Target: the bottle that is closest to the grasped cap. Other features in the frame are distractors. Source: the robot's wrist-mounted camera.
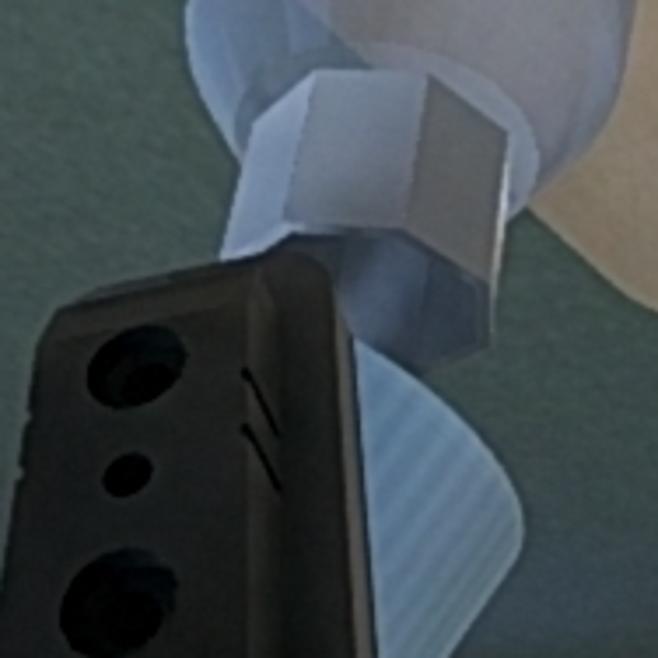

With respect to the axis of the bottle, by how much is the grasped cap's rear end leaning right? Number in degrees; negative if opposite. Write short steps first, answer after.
Leading end at (358, 439)
10 mm back along its center line: (293, 527)
If it were straight, that would be at (340, 545)
The difference has a component of 49.3 px left
At about 11.82 px/mm, that's 49.3 / 11.82 = 4.2 mm
Its rear end leans asin(4.2 / 10) = 25° that way, so its leading end points right
Final answer: -25
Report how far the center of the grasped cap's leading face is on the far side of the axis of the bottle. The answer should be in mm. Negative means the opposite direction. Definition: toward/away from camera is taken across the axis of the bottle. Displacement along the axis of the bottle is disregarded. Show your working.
Leading end at (358, 439), bottle at (356, 307)
Gap along the axis ≈ 17.4 mm
Pushed straight on, it lands at (386, 276)
Its miss has a component of 36.1 px towards the camera
Scale that way ≈ 5.68 px/mm
Offset = 36.1 / 5.68 = 6.4 mm
Final answer: -6.4
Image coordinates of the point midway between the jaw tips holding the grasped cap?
(273, 504)
